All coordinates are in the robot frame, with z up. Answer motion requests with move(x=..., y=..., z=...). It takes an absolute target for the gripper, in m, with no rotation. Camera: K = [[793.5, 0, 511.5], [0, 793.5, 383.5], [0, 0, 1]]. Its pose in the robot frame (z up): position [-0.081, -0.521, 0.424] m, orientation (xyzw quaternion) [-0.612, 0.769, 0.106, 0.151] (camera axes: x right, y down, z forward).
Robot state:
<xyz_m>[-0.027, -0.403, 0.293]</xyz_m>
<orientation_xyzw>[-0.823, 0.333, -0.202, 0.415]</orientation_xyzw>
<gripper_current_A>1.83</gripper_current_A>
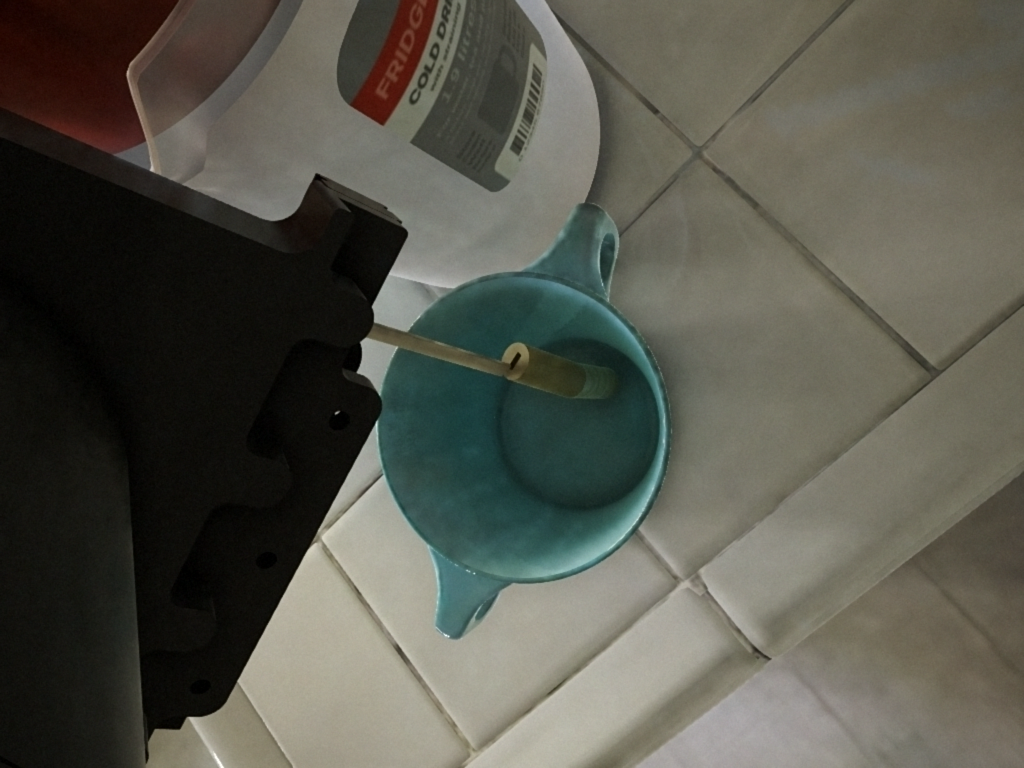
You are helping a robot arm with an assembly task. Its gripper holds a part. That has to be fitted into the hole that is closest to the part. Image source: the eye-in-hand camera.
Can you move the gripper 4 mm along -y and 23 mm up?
move(x=-0.027, y=-0.407, z=0.316)

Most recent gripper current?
1.83 A

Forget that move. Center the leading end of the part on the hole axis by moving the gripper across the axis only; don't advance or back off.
move(x=-0.025, y=-0.407, z=0.294)
